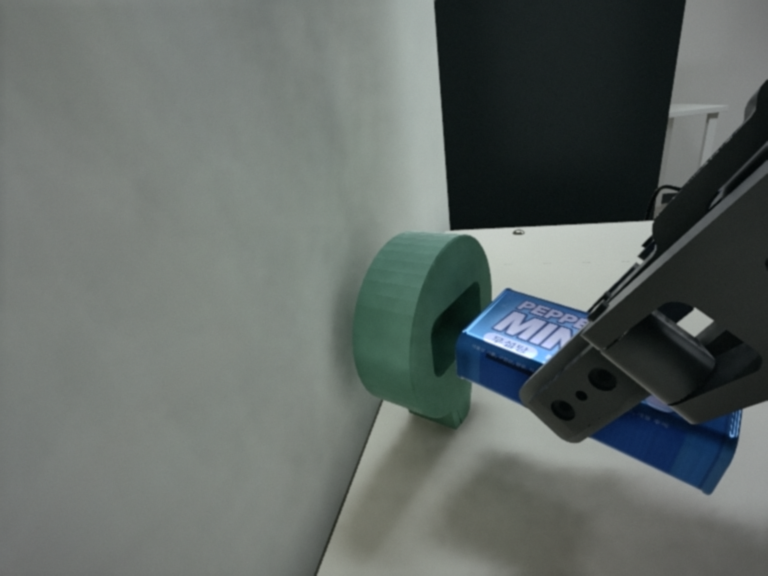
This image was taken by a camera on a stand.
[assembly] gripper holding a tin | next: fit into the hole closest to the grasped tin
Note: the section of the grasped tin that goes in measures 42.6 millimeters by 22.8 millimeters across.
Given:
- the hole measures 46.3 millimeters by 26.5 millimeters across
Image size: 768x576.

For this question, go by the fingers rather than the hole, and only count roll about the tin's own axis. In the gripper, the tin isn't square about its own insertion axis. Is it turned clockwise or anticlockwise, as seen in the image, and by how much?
anticlockwise, 9°

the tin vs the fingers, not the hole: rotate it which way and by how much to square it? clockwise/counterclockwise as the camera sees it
clockwise, 9°

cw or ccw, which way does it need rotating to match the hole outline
cw

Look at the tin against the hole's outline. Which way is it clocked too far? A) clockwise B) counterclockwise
B

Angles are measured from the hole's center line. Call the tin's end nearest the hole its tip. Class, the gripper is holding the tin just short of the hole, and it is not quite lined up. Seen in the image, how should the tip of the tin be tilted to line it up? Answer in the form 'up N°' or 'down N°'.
down 9°

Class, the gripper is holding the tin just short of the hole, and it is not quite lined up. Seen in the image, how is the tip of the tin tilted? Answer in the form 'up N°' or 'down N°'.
up 9°

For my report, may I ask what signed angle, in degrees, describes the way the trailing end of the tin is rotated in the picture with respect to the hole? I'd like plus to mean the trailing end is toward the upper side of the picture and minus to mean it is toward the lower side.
-9°

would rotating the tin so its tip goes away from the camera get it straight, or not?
no
